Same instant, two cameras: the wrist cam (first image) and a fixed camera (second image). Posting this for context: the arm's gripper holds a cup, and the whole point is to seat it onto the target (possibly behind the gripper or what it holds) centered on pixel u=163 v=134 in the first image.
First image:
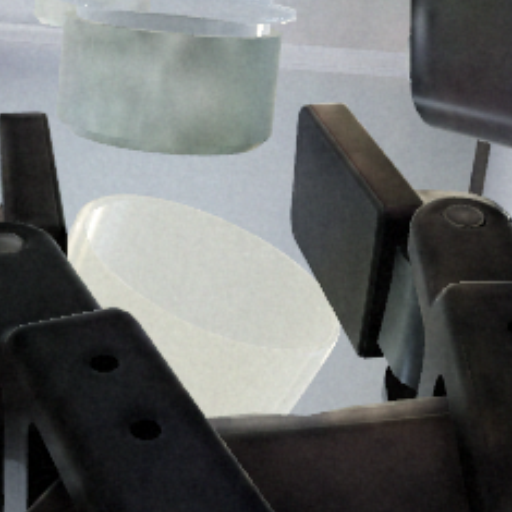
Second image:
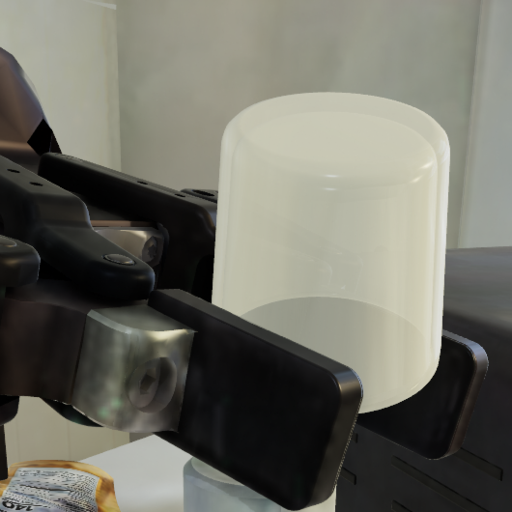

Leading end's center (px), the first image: (211, 267)
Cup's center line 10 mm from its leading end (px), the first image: (182, 327)
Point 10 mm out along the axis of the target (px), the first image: (155, 211)
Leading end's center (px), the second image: (324, 350)
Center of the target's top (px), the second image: (260, 461)
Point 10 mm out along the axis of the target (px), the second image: (261, 406)
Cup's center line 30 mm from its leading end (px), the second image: (333, 180)
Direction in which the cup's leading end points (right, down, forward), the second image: [-0.02, 0.76, 0.65]
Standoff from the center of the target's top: 19.1 mm
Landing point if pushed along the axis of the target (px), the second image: (319, 455)
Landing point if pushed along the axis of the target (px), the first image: (227, 129)

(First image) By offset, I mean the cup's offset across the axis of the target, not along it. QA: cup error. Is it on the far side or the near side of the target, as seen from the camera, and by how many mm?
Far side, 8.0 mm

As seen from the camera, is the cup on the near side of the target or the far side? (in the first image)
far

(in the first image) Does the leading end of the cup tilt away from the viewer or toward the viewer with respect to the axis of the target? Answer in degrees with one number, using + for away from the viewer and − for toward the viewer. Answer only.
-7

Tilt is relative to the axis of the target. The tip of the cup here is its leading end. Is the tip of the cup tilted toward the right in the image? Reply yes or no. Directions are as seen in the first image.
yes

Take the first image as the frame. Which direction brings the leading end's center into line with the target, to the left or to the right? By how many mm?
Left, 8.2 mm

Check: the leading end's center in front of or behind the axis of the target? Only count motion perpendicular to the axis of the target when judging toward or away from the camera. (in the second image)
Behind

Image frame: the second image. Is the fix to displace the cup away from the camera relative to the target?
No
